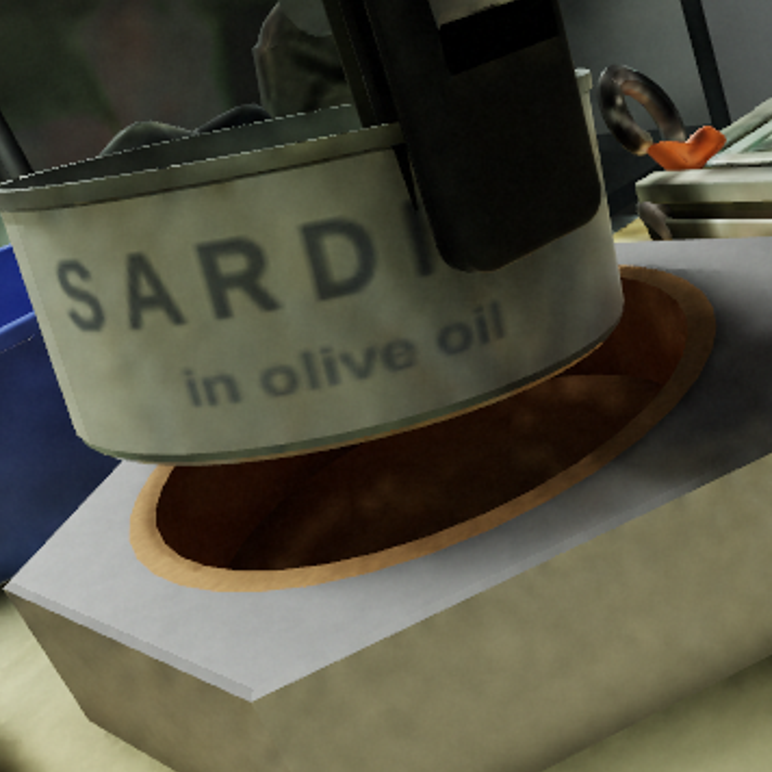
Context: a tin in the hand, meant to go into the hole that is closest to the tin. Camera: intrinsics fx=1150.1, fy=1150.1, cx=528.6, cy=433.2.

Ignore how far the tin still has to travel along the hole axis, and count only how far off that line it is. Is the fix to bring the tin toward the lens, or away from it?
Toward the lens, 4.2 mm.
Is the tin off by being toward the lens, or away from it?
Away from the lens, 4.2 mm.
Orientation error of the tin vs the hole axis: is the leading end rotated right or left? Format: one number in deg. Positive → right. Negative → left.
-9
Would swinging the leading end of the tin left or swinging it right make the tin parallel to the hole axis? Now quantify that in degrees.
right, 9 degrees
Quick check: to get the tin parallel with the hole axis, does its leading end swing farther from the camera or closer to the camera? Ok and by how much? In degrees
farther, 5 degrees
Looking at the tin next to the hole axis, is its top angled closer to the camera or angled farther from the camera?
farther
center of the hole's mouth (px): [418, 399]
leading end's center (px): [357, 360]
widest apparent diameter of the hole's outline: 567 px
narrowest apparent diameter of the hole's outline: 214 px
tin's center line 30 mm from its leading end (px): [308, 160]
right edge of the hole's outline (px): [669, 293]
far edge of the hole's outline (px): [381, 322]
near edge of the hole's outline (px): [474, 518]
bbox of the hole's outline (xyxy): [156, 275, 687, 570]
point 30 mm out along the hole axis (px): [340, 214]
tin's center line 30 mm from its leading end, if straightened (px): [275, 172]
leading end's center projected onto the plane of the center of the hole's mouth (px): [377, 405]
